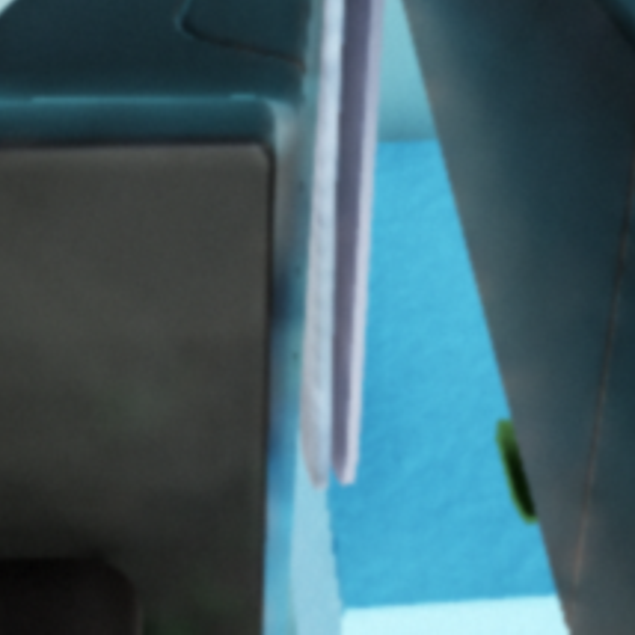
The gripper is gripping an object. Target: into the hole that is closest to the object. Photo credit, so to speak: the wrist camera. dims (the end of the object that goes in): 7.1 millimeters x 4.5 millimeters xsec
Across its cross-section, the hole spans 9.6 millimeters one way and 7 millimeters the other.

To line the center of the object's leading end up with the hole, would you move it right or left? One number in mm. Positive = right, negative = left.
+21.1

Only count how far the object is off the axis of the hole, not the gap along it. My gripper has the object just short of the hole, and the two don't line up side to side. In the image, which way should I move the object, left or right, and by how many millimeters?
Right, 21.1 mm

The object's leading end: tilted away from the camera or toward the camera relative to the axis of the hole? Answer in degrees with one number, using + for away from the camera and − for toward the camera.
+4

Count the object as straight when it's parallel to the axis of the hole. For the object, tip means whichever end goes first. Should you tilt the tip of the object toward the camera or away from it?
toward

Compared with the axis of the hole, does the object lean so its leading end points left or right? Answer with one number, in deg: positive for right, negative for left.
-1

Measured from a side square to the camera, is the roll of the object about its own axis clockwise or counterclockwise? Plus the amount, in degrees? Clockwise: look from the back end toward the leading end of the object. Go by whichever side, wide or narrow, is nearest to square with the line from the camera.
Counterclockwise, 19°

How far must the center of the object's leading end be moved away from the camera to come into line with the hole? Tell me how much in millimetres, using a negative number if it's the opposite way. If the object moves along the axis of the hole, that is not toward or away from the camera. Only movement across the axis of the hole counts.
+8.8

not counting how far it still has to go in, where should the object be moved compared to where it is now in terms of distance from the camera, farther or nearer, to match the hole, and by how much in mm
farther, 8.8 mm

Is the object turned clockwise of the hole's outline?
No.

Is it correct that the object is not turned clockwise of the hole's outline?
Yes
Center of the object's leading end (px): [325, 461]
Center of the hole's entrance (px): [543, 468]
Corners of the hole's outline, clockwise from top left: [496, 425], [563, 421], [592, 513], [521, 517]
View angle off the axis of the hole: 40°
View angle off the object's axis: 35°
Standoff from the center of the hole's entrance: 6.2 mm
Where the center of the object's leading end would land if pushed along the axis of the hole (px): [323, 510]
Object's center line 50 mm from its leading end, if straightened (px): [340, 15]
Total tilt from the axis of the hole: 4°
